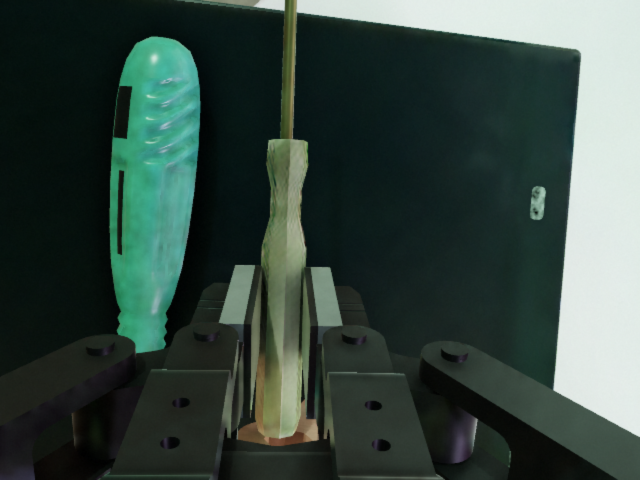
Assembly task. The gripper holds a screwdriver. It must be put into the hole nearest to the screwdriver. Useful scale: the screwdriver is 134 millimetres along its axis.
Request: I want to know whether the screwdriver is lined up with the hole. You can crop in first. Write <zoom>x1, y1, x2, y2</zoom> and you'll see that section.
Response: <zoom>190, 260, 410, 480</zoom>
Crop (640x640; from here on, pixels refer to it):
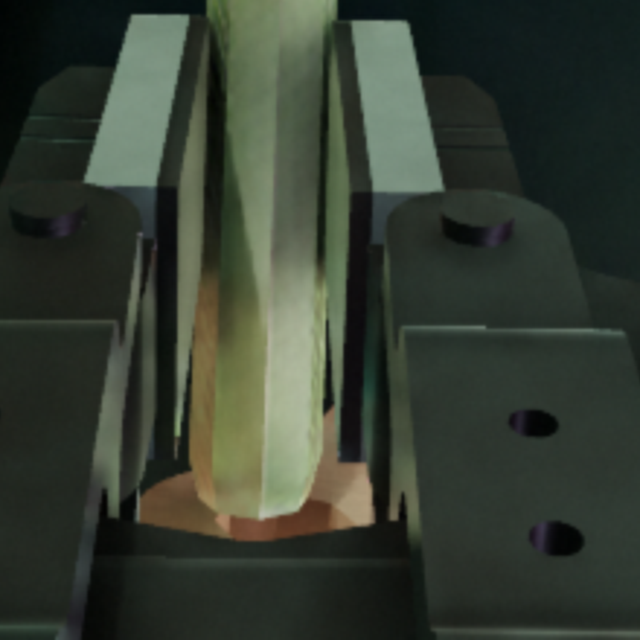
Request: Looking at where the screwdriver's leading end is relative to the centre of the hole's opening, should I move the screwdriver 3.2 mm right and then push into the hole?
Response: Not yet. Swing the screwdriver's back end 4° right, pivoting on its leading end. Then make that move, and push it straight in.
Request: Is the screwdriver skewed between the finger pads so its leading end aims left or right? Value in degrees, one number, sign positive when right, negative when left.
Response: 0
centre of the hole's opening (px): (287, 523)
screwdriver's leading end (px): (254, 496)
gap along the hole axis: 2.1 mm
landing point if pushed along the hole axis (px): (251, 519)
